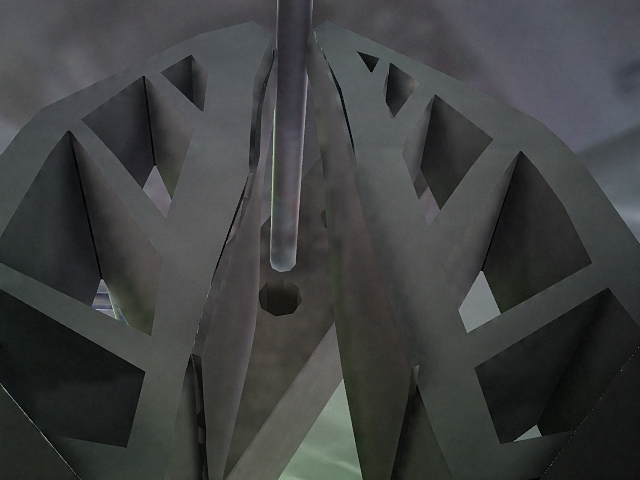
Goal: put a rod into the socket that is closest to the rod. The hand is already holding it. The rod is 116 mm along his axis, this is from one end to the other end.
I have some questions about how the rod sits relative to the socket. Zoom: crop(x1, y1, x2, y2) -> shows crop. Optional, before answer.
crop(180, 130, 440, 390)
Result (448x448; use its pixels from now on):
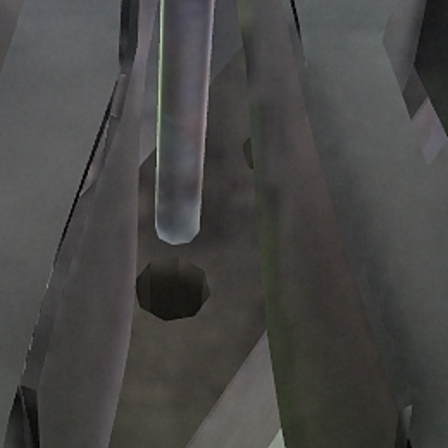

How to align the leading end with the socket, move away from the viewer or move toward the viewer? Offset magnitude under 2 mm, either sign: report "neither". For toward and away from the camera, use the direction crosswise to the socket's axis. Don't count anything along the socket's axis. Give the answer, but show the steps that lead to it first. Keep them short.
Leading end at (176, 228), socket at (172, 288)
Gap along the axis ≈ 1.3 mm
Pushed straight in, it lands at (176, 235)
Its miss has a component of 53.3 px away from the viewer
Scale that way ≈ 7.83 px/mm
Offset = 53.3 / 7.83 = 6.8 mm
Final answer: toward

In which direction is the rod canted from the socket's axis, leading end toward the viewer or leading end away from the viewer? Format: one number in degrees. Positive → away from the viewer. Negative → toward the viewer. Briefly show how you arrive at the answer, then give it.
Leading end at (176, 228)
20 mm back along its center line: (183, 89)
If it were straight, that would be at (182, 107)
The difference has a component of 18.3 px away from the viewer
At about 7.94 px/mm, that's 18.3 / 7.94 = 2.3 mm
Its tail end leans asin(2.3 / 20) = 7° that way, so its leading end points toward the viewer
Final answer: -7
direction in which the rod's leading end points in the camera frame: [-0.07, 0.69, 0.72]
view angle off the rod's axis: 42 deg
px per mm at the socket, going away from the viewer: 8.1
